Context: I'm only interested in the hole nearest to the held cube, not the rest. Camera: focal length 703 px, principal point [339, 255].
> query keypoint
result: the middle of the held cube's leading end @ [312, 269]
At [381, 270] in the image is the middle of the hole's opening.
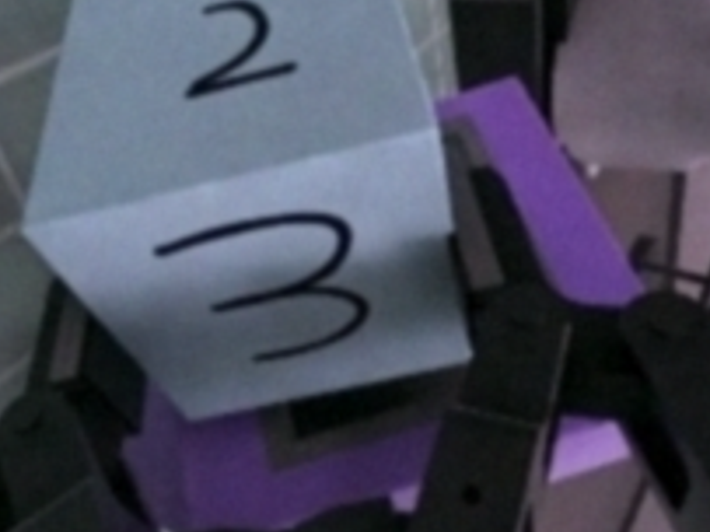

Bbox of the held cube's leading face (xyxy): [188, 146, 472, 422]
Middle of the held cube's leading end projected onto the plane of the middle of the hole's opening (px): [317, 282]
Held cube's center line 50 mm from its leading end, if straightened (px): [257, 138]

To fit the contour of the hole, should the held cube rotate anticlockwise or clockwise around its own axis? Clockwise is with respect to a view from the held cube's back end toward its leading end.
Anticlockwise

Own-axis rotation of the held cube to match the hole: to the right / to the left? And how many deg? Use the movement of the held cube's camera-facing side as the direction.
Right, 7°

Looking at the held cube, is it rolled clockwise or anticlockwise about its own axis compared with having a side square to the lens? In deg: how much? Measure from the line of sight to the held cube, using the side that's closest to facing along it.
Clockwise, 12°
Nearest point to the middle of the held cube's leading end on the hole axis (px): [378, 257]
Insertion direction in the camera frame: [0.18, 0.53, 0.83]
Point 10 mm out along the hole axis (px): [376, 249]
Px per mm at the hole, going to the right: 3.9
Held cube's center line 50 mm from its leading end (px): [251, 121]

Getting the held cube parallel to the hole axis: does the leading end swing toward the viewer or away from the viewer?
Away

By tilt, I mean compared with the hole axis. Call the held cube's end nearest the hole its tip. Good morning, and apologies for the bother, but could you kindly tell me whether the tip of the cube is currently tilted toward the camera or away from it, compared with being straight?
Toward
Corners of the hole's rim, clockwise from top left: [233, 204], [458, 131], [568, 353], [287, 444]
